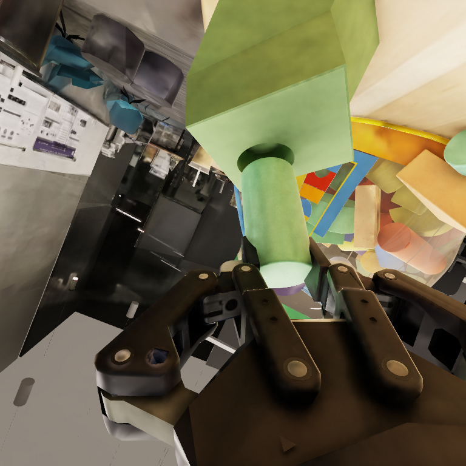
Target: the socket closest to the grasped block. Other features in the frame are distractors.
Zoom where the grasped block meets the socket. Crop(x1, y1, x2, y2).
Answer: crop(140, 100, 390, 350)
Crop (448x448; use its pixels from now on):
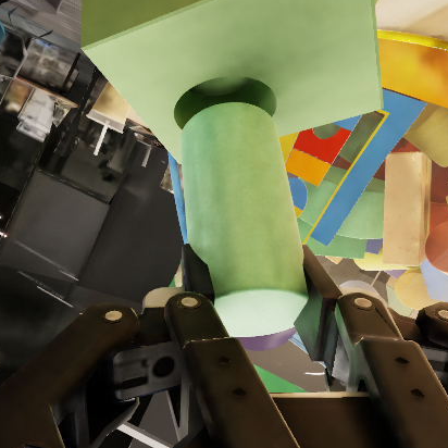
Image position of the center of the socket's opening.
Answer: (224,111)
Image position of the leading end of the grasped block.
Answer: (227,137)
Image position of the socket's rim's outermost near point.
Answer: (221,77)
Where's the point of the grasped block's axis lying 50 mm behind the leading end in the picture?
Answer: (242,250)
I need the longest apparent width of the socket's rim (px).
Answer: 104 px
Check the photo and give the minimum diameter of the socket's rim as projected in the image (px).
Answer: 63 px
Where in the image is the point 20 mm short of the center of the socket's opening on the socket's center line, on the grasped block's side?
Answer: (229,155)
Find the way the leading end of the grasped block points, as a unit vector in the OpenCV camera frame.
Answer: [-0.03, -0.85, 0.53]
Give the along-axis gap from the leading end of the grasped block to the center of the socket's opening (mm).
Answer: 11.7 mm
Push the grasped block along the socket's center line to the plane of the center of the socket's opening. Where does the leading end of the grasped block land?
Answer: (225,112)
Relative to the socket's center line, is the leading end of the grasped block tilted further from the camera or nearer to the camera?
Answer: Further
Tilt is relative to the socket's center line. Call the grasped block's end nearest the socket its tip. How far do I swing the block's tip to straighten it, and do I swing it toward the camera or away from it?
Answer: 9°, toward the camera
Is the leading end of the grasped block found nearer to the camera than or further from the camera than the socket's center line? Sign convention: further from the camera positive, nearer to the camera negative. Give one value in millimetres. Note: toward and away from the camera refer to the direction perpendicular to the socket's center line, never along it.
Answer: 0.7
